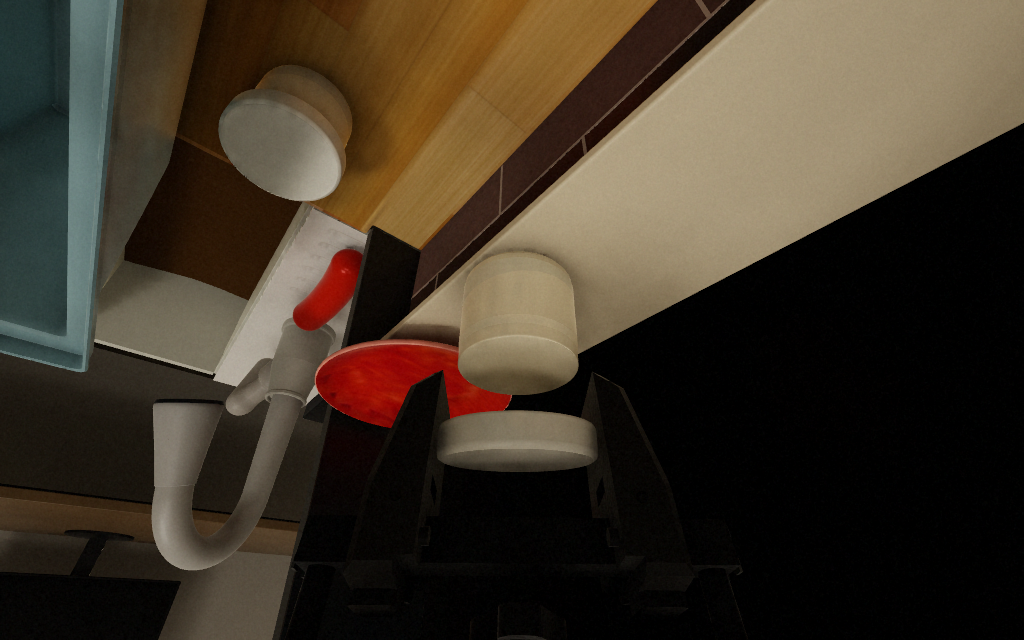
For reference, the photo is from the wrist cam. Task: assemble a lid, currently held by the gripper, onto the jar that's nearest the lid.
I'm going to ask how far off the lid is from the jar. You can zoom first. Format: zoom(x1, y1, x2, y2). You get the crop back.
zoom(400, 220, 680, 500)
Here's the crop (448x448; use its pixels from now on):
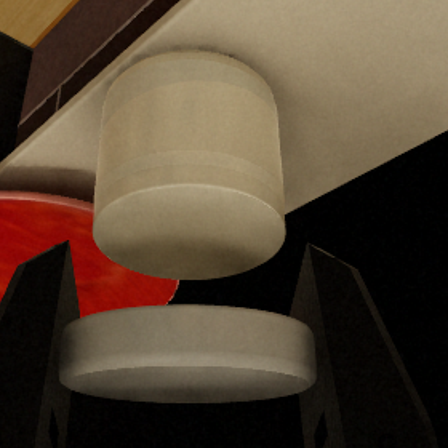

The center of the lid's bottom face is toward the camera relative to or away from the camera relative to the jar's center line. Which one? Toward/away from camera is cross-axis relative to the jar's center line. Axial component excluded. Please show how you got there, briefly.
Leading end at x=187, y=336, jar at x=188, y=238
Gap along the axis ≈ 21.7 mm
Pushed straight on, it lands at x=188, y=231
Its miss has a component of 7.4 px toward the camera
Scale that way ≈ 2.44 px/mm
Offset = 7.4 / 2.44 = 3.0 mm
Answer: Toward

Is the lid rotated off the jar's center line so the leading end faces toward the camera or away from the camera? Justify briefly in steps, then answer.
If it were straight, the lid would be seen about 69° from end-on
It's seen about 78° from end-on
Its tail end leans 78 - 69 = 9° away from the camera, so its leading end points toward the camera
Answer: Toward

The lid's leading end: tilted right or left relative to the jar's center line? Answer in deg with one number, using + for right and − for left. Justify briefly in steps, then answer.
Leading end at x=187, y=336
10 mm back along its center line: x=187, y=394
If it were straight, that would be at x=186, y=392
The difference has a component of 0.4 px right
At about 5.77 px/mm, that's 0.4 / 5.77 = 0.1 mm
Its tail end leans asin(0.1 / 10) = 1° that way, so its leading end points left
Answer: -1
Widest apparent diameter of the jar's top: 193 px
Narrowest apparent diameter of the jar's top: 93 px
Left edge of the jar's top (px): x=91, y=238
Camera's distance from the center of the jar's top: 13.8 cm
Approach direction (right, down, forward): [0.01, -0.81, 0.58]
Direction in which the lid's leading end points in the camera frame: [0.01, -0.89, 0.45]
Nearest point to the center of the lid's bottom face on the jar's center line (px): x=188, y=342
